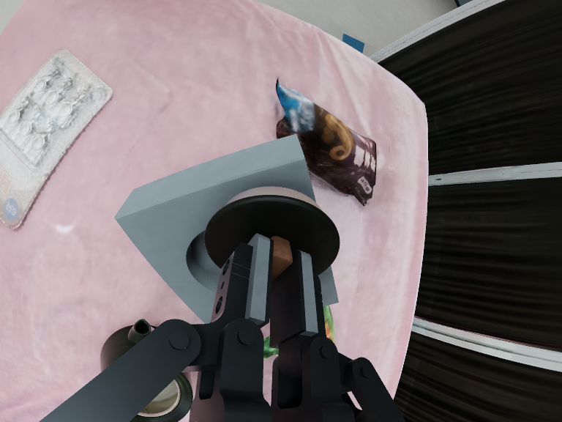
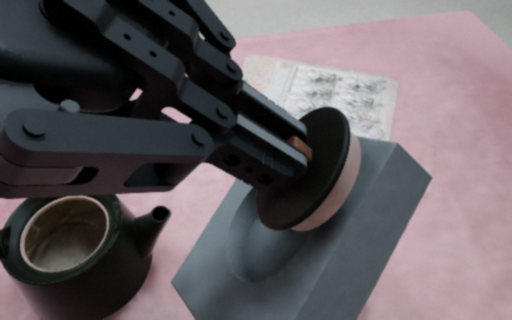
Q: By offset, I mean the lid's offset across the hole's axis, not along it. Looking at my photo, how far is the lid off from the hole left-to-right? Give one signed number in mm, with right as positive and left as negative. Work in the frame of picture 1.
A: +16.3 mm

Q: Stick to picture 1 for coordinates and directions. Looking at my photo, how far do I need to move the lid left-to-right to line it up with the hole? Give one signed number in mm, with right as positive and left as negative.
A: -16.3 mm

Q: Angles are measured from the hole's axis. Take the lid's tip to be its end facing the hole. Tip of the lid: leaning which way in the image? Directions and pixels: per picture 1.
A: Right

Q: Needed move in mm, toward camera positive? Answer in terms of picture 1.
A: -35.0 mm

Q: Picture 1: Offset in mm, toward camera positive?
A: 35.0 mm

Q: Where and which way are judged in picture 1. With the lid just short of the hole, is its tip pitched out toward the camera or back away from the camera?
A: Out toward the camera

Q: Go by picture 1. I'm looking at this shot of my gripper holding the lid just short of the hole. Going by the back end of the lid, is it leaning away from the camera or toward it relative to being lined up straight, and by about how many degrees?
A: Away from the camera, 7°

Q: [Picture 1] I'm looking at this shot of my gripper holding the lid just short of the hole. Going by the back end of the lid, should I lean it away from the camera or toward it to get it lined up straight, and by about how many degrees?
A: Toward the camera, 7°
